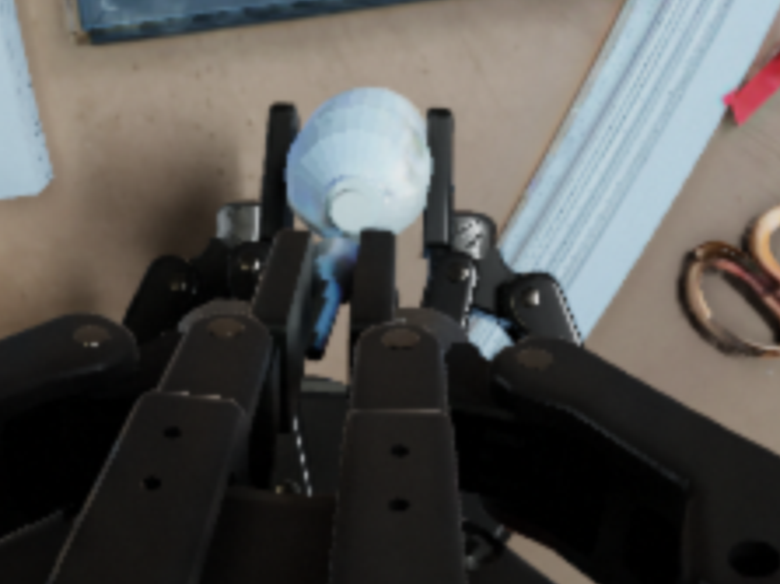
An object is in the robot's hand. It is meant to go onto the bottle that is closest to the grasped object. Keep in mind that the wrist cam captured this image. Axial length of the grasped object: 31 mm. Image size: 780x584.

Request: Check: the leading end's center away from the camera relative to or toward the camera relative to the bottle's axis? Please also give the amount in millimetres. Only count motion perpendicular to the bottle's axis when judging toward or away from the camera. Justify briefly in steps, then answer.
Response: Leading end at (336, 267), bottle at (350, 211)
Gap along the axis ≈ 25.7 mm
Pushed straight on, it lands at (345, 227)
Its miss has a component of 16.7 px away from the camera
Scale that way ≈ 4.25 px/mm
Offset = 16.7 / 4.25 = 3.9 mm
Answer: 3.9 mm away
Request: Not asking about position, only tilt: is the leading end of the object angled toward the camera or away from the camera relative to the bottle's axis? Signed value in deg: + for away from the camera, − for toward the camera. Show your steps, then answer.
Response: If it were straight, the object would be seen about 21° from end-on
It's seen about 27° from end-on
Its tail end leans 27 - 21 = 6° away from the camera, so its leading end points toward the camera
Answer: -6
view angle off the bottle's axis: 17 degrees
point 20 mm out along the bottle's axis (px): (344, 239)
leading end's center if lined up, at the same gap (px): (342, 249)
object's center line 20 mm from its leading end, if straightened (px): (328, 306)
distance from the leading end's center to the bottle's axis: 3.9 mm
